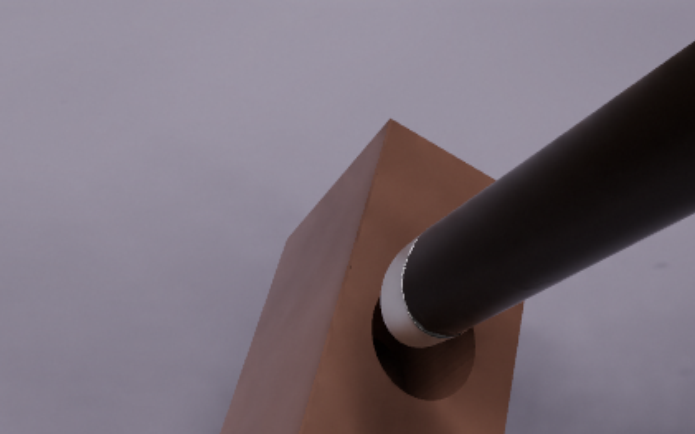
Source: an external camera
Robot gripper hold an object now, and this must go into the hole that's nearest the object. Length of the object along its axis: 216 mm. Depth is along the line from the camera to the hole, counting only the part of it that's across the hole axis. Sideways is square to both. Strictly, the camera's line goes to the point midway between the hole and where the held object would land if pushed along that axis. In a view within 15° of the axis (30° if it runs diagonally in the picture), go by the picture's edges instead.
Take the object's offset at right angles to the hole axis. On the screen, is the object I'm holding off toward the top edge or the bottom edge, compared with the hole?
top
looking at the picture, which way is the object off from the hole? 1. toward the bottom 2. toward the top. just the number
2
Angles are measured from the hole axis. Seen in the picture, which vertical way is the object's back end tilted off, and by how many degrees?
Down, 6°
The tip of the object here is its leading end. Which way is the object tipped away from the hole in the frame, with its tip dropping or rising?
rising
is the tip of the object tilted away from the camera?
yes
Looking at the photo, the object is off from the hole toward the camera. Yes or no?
Yes
